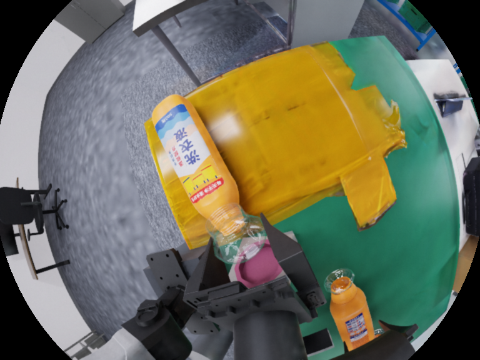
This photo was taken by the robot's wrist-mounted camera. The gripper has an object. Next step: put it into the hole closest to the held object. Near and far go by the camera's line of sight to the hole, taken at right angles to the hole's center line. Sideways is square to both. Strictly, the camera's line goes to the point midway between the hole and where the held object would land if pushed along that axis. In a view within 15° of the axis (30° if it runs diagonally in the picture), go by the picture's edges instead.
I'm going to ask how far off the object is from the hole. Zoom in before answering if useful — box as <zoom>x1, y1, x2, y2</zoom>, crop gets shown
<zoom>190, 190, 330, 330</zoom>
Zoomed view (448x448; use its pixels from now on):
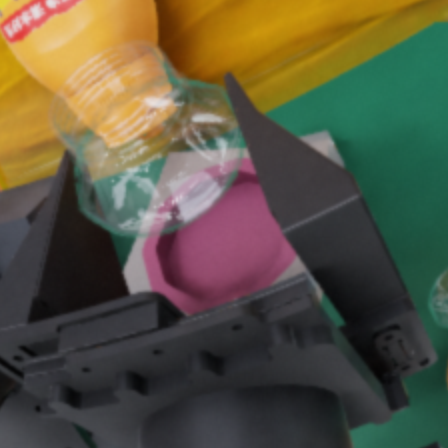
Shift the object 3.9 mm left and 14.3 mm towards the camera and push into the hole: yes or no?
No. That move goes the wrong way. Swing the object's tail end 3.4° left, pivoting on its leading end. Move the object 3.9 mm left and 14.3 mm away from the camera. Then slide it straight in.
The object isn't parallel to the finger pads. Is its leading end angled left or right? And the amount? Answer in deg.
Left, 1.3°
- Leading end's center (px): [166, 165]
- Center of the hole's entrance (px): [219, 232]
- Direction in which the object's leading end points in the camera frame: [0.47, 0.78, 0.41]
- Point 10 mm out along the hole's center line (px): [209, 222]
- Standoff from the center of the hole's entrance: 65.1 mm
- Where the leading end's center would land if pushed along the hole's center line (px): [243, 243]
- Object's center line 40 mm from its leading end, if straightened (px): [101, 96]
